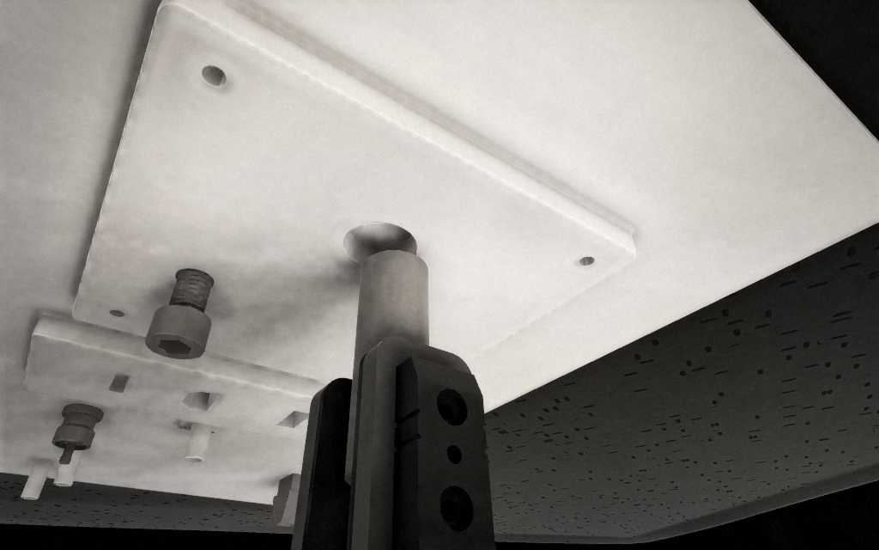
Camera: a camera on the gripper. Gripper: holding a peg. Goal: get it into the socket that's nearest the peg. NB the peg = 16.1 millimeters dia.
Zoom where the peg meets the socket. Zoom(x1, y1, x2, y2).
zoom(280, 150, 470, 340)
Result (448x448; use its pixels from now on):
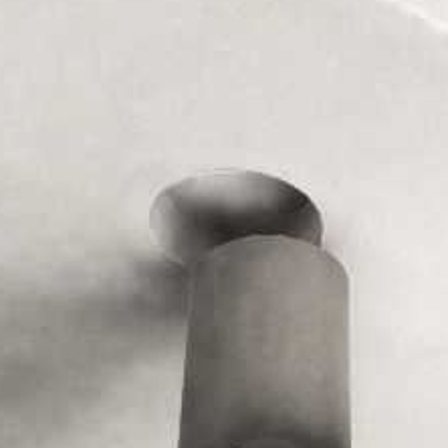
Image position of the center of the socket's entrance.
(235, 227)
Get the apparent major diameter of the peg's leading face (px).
157 px
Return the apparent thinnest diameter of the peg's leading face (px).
93 px
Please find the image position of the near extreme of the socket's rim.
(237, 171)
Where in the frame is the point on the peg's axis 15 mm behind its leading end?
(266, 407)
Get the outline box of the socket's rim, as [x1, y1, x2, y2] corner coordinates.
[149, 171, 321, 278]
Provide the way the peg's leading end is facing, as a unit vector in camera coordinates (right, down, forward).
[-0.02, -0.81, 0.58]
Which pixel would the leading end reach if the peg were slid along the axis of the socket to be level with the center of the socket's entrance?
(271, 259)
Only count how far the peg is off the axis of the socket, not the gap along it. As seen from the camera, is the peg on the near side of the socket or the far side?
far
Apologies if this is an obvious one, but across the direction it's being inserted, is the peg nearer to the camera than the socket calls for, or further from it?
further
